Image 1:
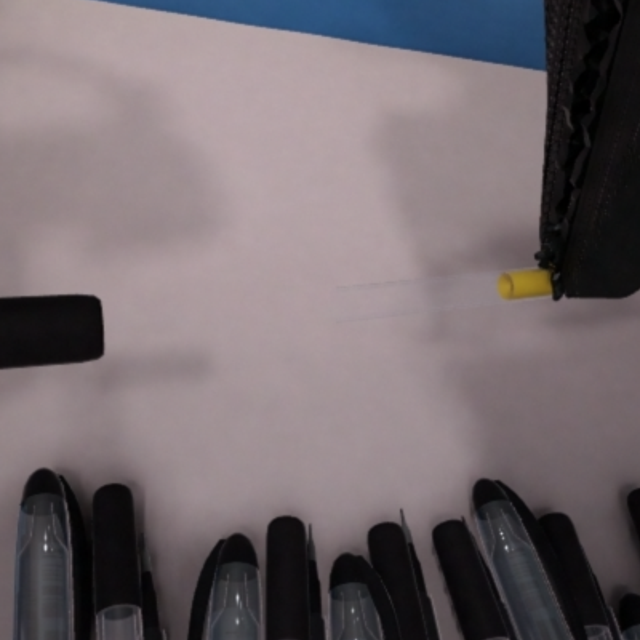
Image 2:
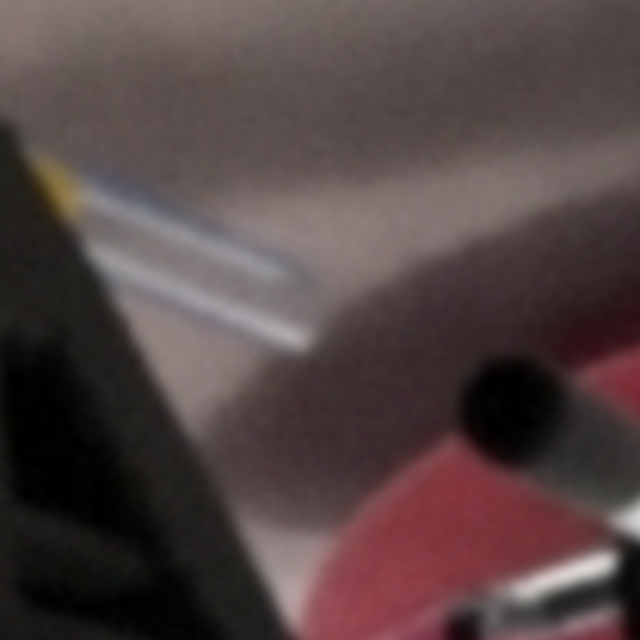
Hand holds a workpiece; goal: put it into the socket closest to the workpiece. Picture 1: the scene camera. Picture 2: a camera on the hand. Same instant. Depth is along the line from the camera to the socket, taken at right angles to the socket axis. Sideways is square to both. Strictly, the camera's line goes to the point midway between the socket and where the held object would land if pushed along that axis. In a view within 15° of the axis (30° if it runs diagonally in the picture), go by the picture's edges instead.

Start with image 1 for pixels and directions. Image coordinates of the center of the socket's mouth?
(100, 327)

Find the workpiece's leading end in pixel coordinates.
(335, 305)

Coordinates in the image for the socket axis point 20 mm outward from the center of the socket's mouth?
(239, 321)

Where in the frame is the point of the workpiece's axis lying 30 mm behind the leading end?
(500, 286)

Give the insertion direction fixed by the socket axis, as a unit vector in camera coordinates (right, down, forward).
[-0.93, 0.04, -0.35]

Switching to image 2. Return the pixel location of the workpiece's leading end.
(293, 308)

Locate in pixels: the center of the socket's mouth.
(505, 406)

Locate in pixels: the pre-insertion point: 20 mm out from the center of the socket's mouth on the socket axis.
(403, 342)

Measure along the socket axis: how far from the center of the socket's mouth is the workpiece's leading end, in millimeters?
35.6 mm

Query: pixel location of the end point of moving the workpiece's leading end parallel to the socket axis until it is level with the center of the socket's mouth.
(494, 427)

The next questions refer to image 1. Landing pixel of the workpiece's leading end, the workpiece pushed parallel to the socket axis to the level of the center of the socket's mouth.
(100, 313)

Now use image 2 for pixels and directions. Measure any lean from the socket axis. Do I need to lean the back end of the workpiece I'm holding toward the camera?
No.

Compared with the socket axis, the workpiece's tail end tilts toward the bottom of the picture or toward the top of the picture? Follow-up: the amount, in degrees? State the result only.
down, 3.9 degrees

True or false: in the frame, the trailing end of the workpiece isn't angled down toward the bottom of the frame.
False

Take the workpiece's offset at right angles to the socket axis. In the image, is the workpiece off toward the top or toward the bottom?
Bottom

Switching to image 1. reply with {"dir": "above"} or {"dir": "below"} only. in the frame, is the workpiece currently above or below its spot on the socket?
{"dir": "above"}

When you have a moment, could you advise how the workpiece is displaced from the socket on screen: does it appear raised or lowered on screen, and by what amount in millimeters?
Raised, 1.9 mm
